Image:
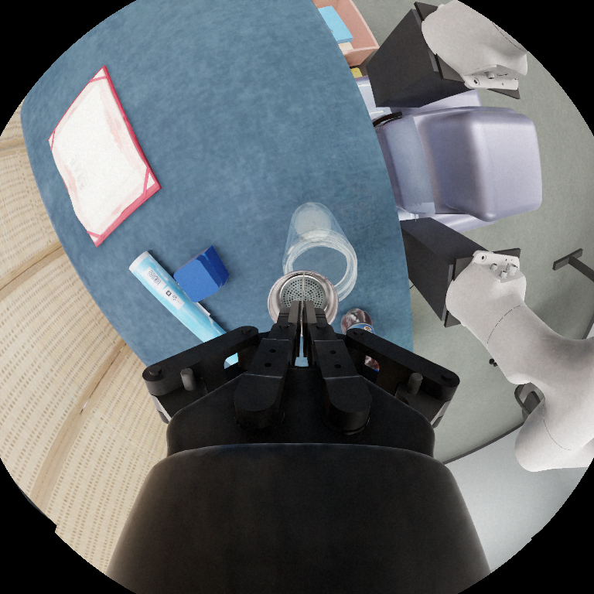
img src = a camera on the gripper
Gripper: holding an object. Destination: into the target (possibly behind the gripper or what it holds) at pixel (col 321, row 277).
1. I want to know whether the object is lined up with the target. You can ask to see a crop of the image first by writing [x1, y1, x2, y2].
[220, 180, 420, 380]
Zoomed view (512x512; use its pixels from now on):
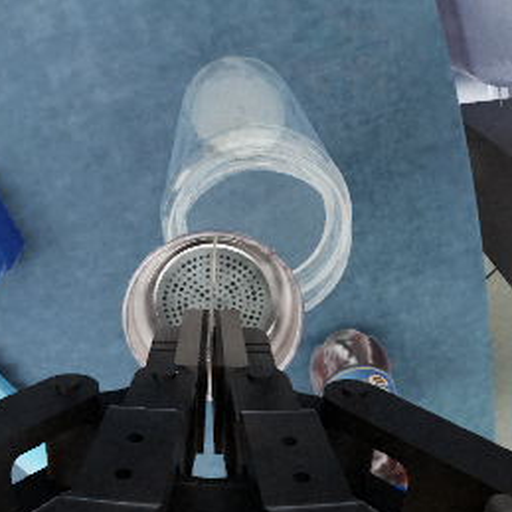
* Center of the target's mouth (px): (261, 248)
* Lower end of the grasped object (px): (213, 302)
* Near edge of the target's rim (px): (255, 171)
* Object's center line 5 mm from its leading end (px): (213, 308)
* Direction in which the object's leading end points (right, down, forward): [0.01, -0.34, 0.94]
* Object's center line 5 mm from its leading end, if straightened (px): (213, 311)
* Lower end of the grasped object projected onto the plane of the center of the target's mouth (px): (212, 276)

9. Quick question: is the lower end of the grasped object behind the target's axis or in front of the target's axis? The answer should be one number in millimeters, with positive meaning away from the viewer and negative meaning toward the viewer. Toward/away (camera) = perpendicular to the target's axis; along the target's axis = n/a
8.7

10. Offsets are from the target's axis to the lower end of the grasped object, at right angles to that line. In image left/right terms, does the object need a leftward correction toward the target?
No

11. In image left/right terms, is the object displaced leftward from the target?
Yes

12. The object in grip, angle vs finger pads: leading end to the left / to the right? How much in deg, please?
0 deg

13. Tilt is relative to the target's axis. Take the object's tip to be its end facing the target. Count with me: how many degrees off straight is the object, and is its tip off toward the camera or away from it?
12 degrees, away from the camera.

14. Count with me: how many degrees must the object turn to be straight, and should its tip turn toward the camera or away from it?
12 degrees, toward the camera.

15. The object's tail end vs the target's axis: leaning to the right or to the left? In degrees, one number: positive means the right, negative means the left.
1
